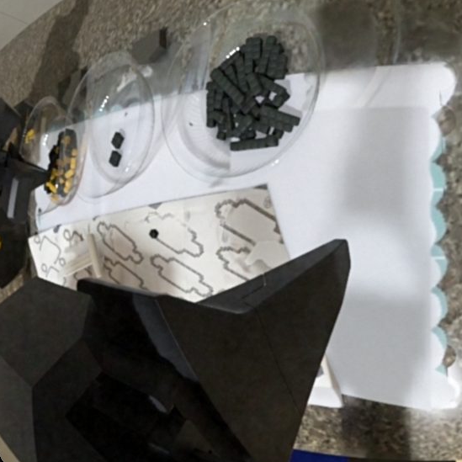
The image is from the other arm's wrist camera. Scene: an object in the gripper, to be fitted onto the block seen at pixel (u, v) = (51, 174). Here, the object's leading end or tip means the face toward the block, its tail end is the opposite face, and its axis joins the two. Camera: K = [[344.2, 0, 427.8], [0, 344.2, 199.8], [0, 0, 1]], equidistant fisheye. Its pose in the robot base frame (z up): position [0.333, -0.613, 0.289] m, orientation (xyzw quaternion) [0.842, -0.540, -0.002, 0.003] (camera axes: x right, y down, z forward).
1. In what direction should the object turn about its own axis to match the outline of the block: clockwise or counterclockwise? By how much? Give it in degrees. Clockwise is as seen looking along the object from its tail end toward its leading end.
Hard to tell from this view: probably between 13 deg counterclockwise and 42 deg counterclockwise. A closer look or another angle would help.
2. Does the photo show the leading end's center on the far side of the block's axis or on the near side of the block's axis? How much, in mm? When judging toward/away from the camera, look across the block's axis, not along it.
Hard to tell from this view: probably between 10 mm to the near side and 6 mm to the far side. A closer look or another angle would help.
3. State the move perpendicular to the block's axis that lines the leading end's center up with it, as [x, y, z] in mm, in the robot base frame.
[-0.5, 4.9, 0.0]
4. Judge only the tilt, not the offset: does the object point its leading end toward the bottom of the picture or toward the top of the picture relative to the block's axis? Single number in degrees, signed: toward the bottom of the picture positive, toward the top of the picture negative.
-1
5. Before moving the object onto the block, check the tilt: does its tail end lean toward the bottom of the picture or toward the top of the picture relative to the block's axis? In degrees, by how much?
1 deg down
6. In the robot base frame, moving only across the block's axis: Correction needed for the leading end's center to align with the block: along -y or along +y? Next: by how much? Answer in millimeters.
Can't tell exactly from this view: probably between 0 mm and 12 mm +y. A closer look or another angle would help.
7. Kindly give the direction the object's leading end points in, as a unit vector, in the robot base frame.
[0.02, -0.01, -1.00]
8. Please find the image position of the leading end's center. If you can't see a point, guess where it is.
[50, 174]
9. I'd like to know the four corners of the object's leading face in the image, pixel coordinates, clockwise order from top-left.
[51, 166], [53, 170], [48, 183], [47, 179]
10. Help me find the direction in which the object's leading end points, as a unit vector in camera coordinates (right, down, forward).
[0.01, -0.02, 1.00]
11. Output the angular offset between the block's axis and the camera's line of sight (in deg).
63
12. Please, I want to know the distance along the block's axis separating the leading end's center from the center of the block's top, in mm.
5
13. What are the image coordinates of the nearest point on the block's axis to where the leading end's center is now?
[49, 173]
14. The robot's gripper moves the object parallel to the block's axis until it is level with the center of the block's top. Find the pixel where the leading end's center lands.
[52, 174]
